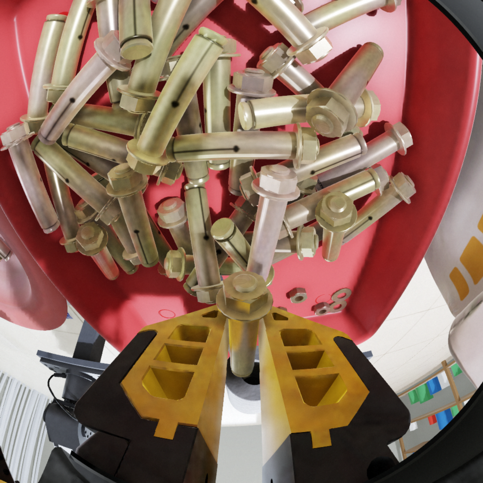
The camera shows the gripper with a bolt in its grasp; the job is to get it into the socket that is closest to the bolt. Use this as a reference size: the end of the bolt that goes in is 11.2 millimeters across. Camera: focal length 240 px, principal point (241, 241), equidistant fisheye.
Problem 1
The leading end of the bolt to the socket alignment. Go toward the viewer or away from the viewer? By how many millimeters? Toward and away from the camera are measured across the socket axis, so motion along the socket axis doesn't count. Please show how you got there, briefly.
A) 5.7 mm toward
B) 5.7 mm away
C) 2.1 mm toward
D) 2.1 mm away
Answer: Leading end at (242, 368), socket at (254, 372)
Gap along the axis ≈ 10.9 mm
Pushed straight in, it lands at (241, 374)
Its miss has a component of 3.5 px toward the viewer
Scale that way ≈ 1.7 px/mm
Offset = 3.5 / 1.7 = 2.1 mm
=> D
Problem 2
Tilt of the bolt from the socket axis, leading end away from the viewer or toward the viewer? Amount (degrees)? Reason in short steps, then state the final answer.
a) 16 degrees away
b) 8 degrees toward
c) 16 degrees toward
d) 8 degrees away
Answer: Leading end at (242, 368)
50 mm back along its center line: (244, 302)
If it were straight, that would be at (242, 318)
The difference has a component of 16.7 px away from the viewer
At about 2.53 px/mm, that's 16.7 / 2.53 = 6.6 mm
Its back end leans asin(6.6 / 50) = 8° that way, so its leading end points toward the viewer
=> b
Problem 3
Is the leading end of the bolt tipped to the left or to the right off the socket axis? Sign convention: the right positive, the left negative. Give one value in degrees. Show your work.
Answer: Leading end at (242, 368)
50 mm back along its center line: (244, 302)
If it were straight, that would be at (242, 318)
The difference has a component of 0.0 px to the right
At about 3.03 px/mm, that's 0.0 / 3.03 = 0.0 mm
Its back end leans asin(0.0 / 50) = 0° that way
=> 0
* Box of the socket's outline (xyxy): [240, 359, 268, 385]
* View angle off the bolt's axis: 26 degrees
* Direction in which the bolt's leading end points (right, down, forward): [-0.01, 0.84, 0.55]
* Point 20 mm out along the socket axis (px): (256, 359)
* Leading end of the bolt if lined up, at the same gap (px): (255, 365)
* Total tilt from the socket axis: 8 degrees
